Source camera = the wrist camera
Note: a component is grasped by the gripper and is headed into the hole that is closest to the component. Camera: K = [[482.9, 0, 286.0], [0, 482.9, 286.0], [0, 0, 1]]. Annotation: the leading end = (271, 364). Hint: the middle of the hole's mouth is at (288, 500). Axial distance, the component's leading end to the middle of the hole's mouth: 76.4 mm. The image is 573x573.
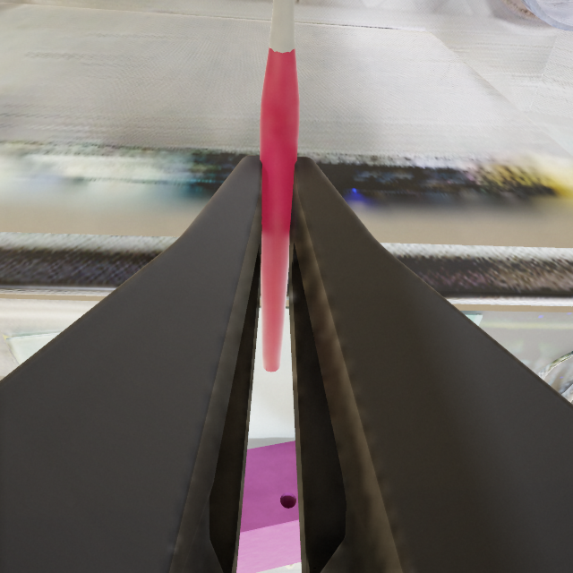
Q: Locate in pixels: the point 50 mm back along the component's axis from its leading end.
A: (274, 264)
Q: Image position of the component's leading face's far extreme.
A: (272, 356)
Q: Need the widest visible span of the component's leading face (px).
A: 18 px
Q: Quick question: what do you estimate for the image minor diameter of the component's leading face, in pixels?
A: 17 px
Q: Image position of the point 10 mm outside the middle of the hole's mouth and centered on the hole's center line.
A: (289, 487)
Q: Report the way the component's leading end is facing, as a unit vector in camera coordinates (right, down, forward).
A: [-0.04, 0.56, 0.83]
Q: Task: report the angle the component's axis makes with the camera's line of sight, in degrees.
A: 25°
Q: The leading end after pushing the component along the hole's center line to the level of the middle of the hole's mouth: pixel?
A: (263, 494)
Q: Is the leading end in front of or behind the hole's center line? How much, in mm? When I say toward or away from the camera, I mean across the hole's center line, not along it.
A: behind, 1.4 mm
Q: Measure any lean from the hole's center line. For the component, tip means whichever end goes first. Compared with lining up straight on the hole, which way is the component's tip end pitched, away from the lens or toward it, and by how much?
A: Away from the lens, 17°
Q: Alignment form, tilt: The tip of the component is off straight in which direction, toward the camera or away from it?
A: The tip is off straight by 17° away from the camera.
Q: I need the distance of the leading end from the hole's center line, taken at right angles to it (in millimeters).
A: 10.0 mm
